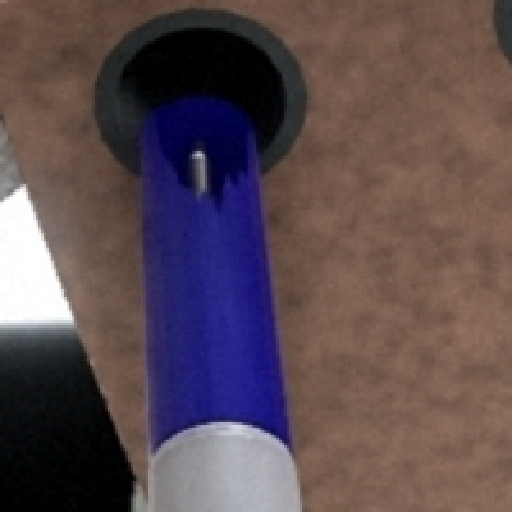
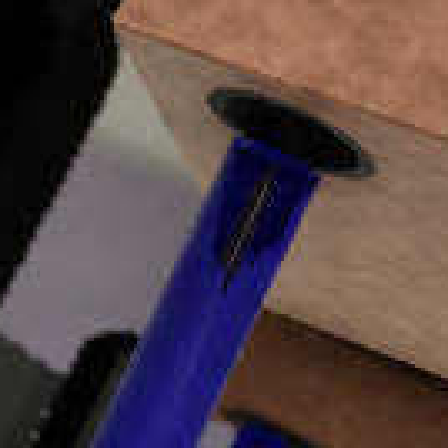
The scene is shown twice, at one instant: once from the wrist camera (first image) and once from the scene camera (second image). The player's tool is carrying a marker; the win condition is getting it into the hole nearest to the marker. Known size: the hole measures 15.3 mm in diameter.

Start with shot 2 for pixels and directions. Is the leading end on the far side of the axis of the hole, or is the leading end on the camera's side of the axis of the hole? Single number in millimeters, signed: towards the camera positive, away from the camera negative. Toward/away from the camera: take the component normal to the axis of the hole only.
-2.3
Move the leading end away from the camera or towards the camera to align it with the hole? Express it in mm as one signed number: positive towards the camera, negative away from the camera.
+2.3
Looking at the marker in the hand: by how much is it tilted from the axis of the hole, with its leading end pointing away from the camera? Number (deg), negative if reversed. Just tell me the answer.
-8
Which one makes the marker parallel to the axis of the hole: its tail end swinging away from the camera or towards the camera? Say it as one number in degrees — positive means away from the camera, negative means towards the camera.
-8
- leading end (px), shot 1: (197, 138)
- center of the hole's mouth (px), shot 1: (200, 104)
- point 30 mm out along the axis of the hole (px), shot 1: (218, 296)
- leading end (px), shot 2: (277, 157)
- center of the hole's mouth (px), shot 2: (290, 134)
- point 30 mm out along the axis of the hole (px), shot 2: (170, 389)
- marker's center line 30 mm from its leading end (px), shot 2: (157, 416)
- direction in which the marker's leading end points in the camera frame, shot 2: [0.43, -0.89, 0.12]
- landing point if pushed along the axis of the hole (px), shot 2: (285, 139)
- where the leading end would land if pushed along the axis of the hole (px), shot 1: (196, 126)
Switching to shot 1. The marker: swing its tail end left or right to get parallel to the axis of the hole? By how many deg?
right, 1°
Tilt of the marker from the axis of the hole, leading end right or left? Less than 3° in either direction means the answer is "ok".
ok
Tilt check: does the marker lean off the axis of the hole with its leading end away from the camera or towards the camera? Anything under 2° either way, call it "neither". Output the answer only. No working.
towards
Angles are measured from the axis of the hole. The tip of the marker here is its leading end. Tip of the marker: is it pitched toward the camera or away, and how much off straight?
Toward, 8°
